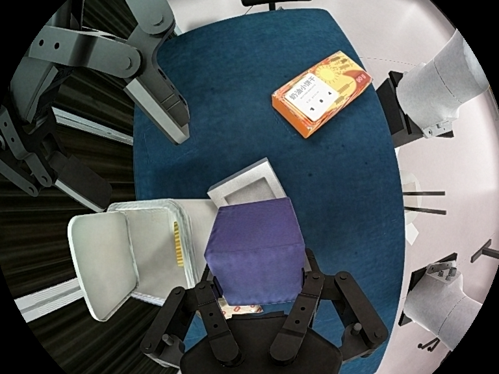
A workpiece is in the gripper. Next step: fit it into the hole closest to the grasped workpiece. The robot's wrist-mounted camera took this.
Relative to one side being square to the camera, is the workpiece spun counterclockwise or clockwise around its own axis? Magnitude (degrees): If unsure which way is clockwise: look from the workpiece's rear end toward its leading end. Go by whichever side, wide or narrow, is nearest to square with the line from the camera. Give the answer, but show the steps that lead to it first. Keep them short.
Across its leading end, its midline runs from (227, 233) to (291, 225)
Square to the camera, that would run from (227, 231) to (291, 229)
So it's rolled about 7° counterclockwise
So: Counterclockwise, 7°

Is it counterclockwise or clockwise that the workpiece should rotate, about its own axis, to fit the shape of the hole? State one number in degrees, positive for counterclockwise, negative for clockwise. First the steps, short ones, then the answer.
Across its leading end, its midline runs from (227, 233) to (291, 225)
Matched to the hole, that would run from (231, 241) to (289, 217)
So it's rolled about 19° clockwise
So: 19

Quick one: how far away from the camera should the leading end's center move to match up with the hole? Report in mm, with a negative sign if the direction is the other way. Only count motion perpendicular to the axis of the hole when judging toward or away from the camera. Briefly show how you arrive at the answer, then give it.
Leading end at (259, 230), hole at (254, 208)
Gap along the axis ≈ 74.9 mm
Pushed straight in, it lands at (258, 199)
Its miss has a component of 8.8 px closer to the camera
Scale that way ≈ 0.6 px/mm
Offset = 8.8 / 0.6 = 14.7 mm
So: 14.7

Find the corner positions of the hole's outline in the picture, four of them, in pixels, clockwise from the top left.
(220, 198), (264, 176), (286, 216), (245, 234)

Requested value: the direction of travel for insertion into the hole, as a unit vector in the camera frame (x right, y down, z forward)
[0.02, -0.39, 0.92]

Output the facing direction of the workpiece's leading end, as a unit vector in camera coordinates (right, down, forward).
[0.03, -0.40, 0.92]

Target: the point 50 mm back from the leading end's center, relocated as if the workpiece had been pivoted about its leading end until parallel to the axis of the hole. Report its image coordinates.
(260, 264)
